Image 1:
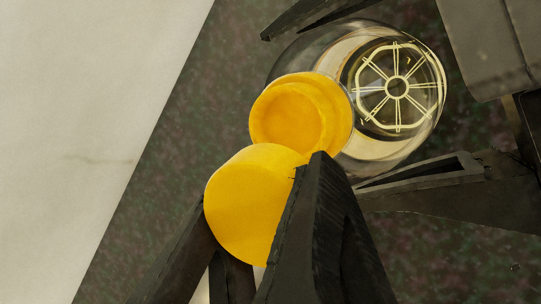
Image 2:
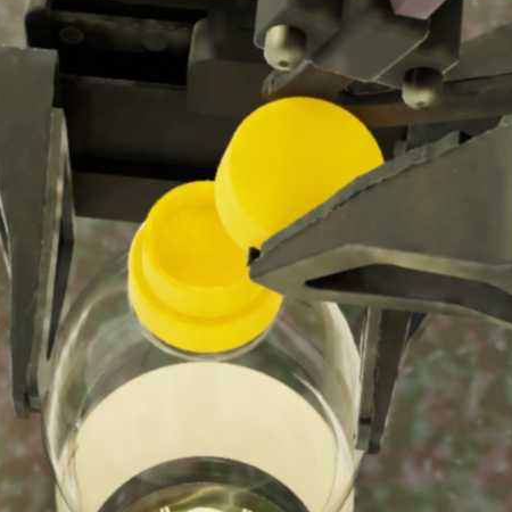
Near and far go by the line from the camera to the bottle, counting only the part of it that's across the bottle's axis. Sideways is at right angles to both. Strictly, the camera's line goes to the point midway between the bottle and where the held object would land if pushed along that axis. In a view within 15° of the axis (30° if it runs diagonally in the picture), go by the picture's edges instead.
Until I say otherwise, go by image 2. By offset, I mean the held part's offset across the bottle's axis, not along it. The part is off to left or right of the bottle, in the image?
Right

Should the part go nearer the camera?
No

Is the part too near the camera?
Yes

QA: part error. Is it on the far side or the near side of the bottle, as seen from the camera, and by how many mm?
Near side, 2.4 mm

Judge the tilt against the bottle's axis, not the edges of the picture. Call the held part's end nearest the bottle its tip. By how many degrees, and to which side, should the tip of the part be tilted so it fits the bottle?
10° to the right

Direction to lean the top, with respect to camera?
Away from the camera.
